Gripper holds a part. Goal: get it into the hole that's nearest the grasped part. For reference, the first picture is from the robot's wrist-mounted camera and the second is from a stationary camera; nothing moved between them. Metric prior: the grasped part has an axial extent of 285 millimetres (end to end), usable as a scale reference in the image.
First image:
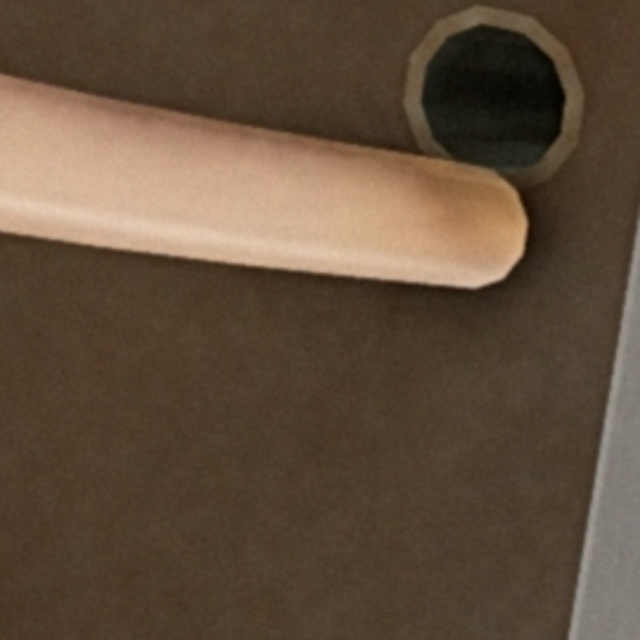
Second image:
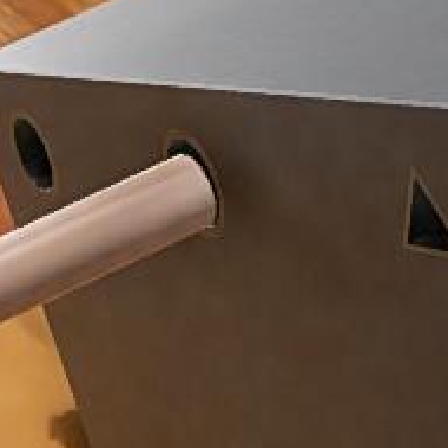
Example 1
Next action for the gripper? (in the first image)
Tilt the part's tail end 3 degrees down in the image, pivoting on its leading end. Move the part 9.2 mm up in the image. Then slide it straight in.
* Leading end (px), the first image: [471, 225]
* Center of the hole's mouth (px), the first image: [492, 99]
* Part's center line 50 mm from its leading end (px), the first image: [129, 182]
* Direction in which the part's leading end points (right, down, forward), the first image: [0.50, 0.22, 0.84]
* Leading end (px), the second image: [198, 188]
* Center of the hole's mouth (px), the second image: [193, 183]
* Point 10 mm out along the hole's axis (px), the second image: [123, 216]
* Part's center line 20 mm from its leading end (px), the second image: [48, 254]
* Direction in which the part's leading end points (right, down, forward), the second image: [0.91, -0.40, 0.15]
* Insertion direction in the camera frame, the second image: [0.89, -0.42, 0.20]
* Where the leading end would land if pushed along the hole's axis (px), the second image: [226, 175]
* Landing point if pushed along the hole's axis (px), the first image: [494, 225]
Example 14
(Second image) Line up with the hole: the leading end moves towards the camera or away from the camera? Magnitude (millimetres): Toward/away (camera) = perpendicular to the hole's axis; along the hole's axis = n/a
Away, 9.1 mm
